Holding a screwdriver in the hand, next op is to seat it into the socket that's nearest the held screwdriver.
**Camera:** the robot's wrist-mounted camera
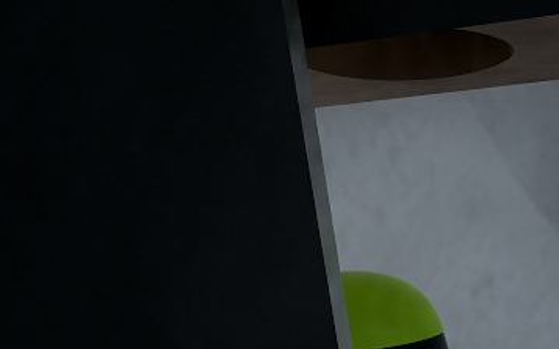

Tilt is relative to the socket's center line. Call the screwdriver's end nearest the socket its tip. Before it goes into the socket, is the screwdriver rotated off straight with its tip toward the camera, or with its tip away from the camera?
It's rotated with its tip toward the camera.

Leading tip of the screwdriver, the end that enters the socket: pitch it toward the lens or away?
Away

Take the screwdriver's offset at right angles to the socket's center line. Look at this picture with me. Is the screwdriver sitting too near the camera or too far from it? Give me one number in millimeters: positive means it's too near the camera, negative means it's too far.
-4.0 mm

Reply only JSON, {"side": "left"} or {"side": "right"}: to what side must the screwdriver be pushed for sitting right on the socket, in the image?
{"side": "right"}

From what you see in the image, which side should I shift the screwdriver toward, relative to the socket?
The right

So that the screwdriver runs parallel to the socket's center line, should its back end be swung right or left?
Left
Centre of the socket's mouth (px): [404, 55]
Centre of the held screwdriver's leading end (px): [343, 271]
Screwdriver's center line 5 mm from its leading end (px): [347, 307]
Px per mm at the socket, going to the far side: 1.8
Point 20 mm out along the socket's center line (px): [407, 203]
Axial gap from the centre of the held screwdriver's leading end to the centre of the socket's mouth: 28.7 mm
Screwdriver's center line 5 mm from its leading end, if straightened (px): [344, 307]
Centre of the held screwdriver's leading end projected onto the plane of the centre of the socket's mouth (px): [340, 64]
